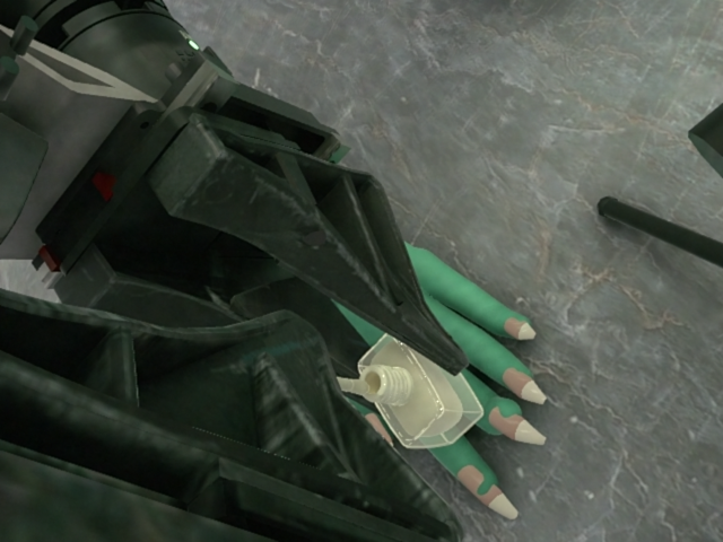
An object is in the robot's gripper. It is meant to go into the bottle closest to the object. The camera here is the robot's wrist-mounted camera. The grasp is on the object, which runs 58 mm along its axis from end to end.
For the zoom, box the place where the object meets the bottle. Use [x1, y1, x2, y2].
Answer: [310, 320, 430, 440]
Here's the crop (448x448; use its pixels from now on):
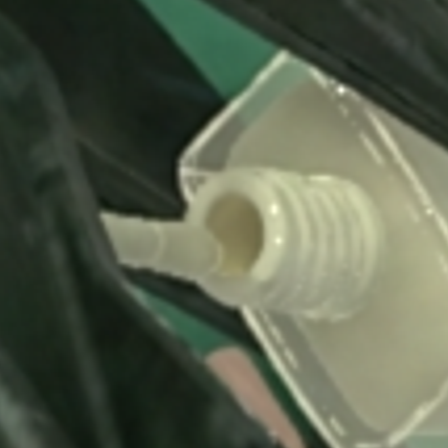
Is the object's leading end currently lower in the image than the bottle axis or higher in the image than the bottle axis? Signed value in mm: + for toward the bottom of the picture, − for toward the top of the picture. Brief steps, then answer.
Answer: Leading end at x=214, y=254, bottle at x=231, y=233
Gap along the axis ≈ 1.4 mm
Pushed straight in, it lands at x=224, y=256
Its miss has a component of 23.6 px toward the bottom of the picture
Scale that way ≈ 12.12 px/mm
Offset = 23.6 / 12.12 = 1.9 mm
=> 1.9
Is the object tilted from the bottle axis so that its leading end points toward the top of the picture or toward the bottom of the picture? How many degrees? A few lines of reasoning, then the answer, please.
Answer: Leading end at x=214, y=254
10 mm back along its center line: x=143, y=243
If it were straight, that would be at x=141, y=241
The difference has a component of 1.4 px toward the bottom of the picture
At about 12.69 px/mm, that's 1.4 / 12.69 = 0.1 mm
Its tail end leans asin(0.1 / 10) = 1° that way, so its leading end points toward the top of the picture
=> 1 deg up
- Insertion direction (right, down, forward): [0.59, 0.24, 0.77]
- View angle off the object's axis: 35 deg
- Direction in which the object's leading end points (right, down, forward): [0.57, 0.23, 0.79]
